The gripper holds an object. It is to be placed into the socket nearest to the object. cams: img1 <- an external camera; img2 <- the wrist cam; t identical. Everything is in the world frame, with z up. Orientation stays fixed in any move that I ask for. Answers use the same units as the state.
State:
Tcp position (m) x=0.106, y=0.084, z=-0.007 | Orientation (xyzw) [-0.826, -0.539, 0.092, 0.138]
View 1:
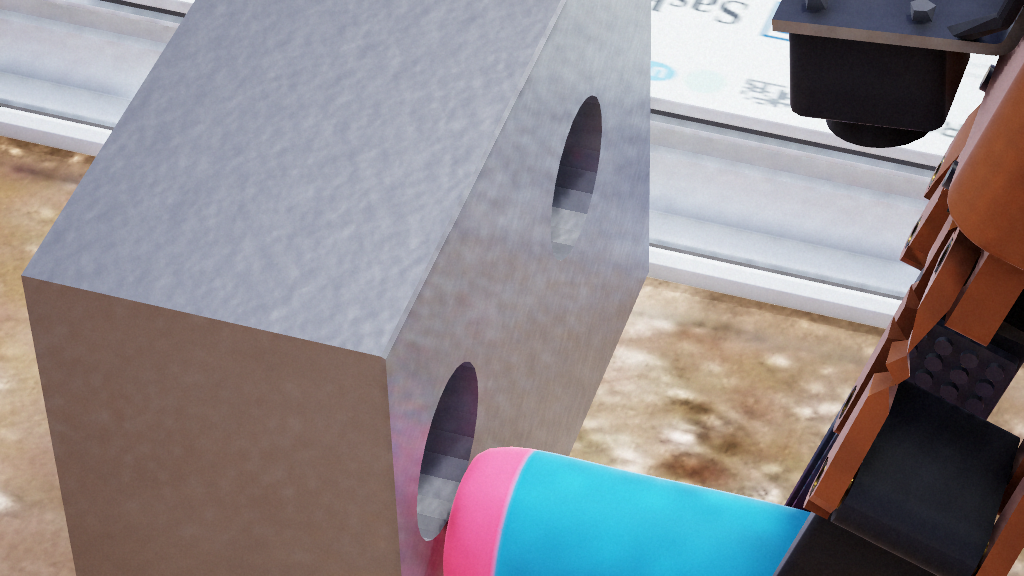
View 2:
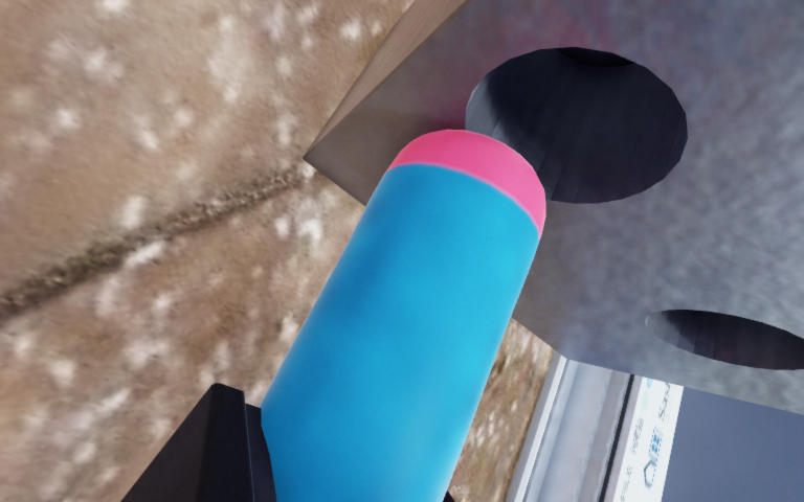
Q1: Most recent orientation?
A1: [-0.826, -0.539, 0.092, 0.138]
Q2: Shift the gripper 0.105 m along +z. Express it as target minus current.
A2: x=0.000, y=0.000, z=0.105
